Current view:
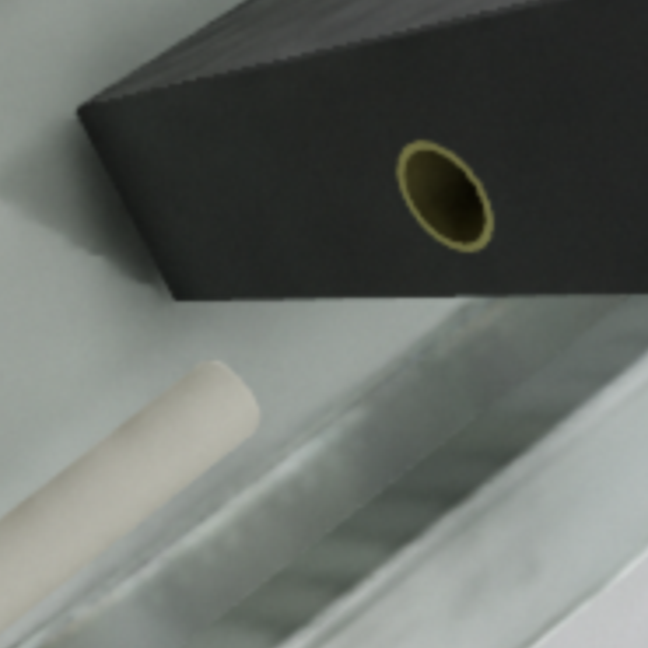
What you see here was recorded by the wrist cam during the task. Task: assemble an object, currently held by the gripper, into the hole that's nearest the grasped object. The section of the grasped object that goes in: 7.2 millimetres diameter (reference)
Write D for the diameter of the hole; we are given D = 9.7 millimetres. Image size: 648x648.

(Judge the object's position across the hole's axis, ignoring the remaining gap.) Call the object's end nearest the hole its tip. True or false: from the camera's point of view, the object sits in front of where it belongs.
True
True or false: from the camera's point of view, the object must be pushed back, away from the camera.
True
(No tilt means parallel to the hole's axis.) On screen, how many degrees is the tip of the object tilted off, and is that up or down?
2.5°, up
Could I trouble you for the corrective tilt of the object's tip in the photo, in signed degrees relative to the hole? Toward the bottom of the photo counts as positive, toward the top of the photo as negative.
+2.5°
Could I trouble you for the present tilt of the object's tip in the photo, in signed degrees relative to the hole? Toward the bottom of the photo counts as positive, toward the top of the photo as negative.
-2.5°
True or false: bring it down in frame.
False
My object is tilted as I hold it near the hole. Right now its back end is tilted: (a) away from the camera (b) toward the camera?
a
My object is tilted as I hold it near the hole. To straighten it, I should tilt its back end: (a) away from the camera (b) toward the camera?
b
